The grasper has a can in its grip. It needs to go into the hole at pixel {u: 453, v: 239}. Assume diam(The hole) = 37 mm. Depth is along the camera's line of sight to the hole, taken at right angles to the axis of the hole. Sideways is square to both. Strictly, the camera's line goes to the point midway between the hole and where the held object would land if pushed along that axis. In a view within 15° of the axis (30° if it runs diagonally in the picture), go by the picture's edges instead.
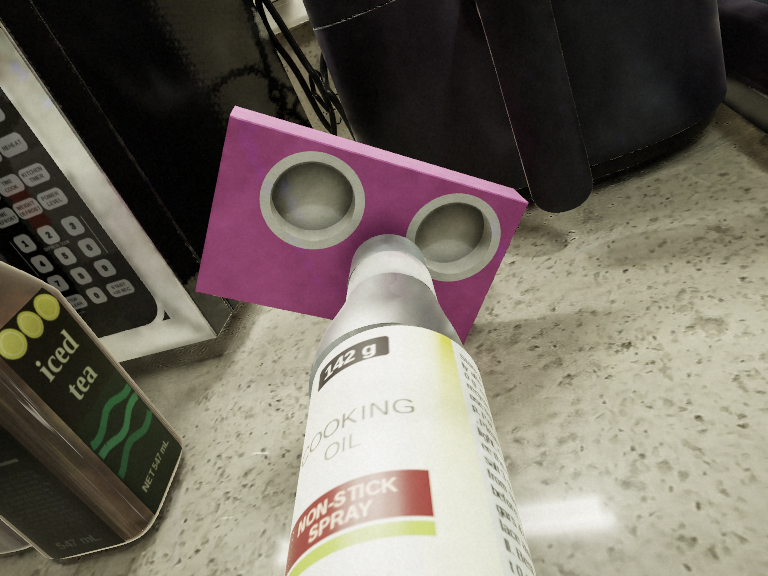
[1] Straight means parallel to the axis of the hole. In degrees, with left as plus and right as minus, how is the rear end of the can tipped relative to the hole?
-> +6°
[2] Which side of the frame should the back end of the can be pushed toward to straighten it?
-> Right
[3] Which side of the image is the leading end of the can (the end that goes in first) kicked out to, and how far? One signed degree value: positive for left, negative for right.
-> -6°
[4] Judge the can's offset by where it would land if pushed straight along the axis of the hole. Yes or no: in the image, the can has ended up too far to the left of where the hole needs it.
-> Yes
